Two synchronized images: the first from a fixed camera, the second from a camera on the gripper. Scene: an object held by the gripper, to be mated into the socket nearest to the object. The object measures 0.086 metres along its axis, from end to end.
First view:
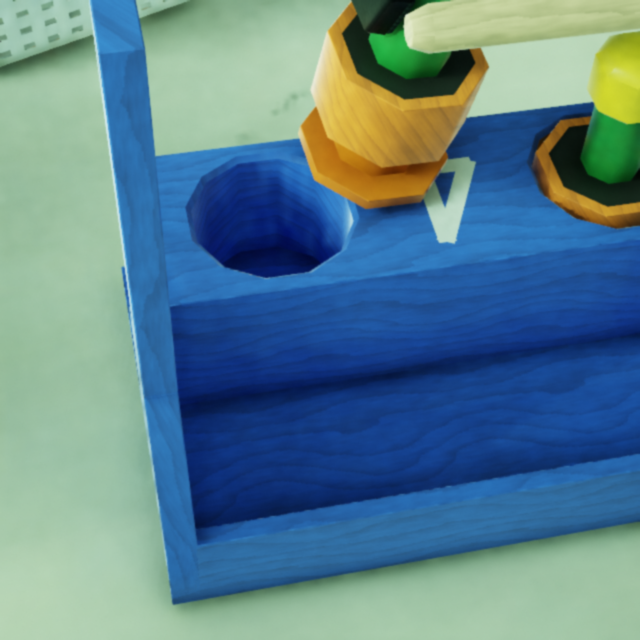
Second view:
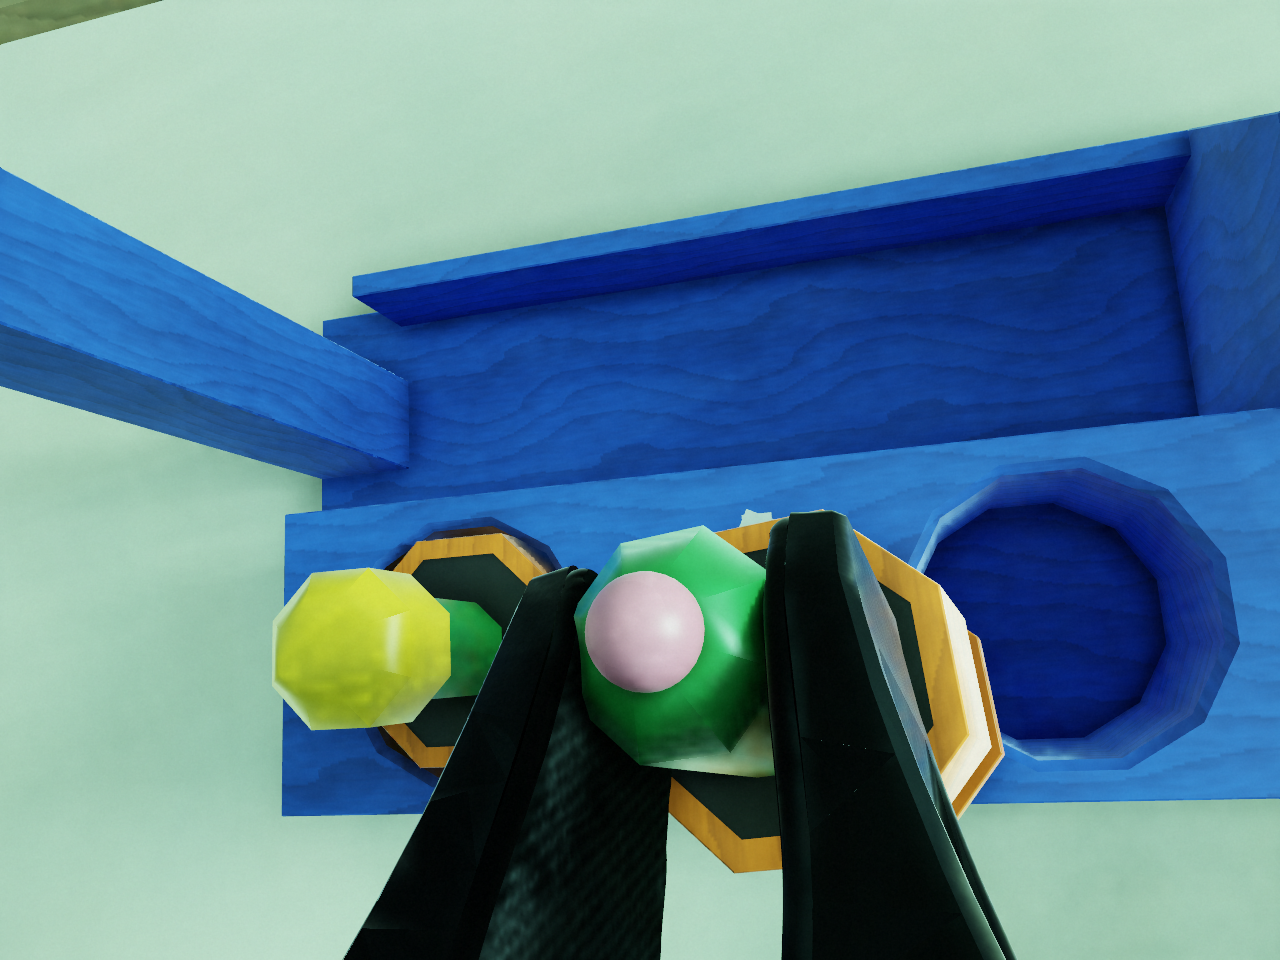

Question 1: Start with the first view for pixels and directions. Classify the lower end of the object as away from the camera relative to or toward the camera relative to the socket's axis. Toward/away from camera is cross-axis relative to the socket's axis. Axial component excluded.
away
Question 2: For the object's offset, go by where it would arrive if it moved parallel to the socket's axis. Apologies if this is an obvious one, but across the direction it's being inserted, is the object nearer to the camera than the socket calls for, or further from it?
further
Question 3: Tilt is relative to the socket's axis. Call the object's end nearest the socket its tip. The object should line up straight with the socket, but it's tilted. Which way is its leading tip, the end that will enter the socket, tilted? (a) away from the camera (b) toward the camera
a
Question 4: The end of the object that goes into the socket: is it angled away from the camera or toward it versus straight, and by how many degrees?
Away from the camera, 6°
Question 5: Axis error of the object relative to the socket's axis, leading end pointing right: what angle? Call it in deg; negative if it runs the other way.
-10
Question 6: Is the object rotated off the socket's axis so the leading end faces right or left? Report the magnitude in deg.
left, 10°
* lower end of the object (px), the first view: [371, 149]
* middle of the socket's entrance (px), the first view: [272, 212]
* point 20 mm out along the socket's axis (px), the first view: [272, 160]
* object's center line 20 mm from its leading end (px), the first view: [388, 104]
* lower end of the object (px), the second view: [857, 715]
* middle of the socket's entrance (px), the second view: [1061, 611]
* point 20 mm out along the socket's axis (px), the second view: [1080, 605]
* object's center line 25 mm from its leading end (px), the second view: [816, 699]
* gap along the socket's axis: 5.3 mm
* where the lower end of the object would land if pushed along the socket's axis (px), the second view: [859, 713]
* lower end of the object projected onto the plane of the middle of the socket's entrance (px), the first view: [370, 163]
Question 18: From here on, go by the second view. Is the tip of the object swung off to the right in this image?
Yes.
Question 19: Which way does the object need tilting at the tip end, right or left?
Left
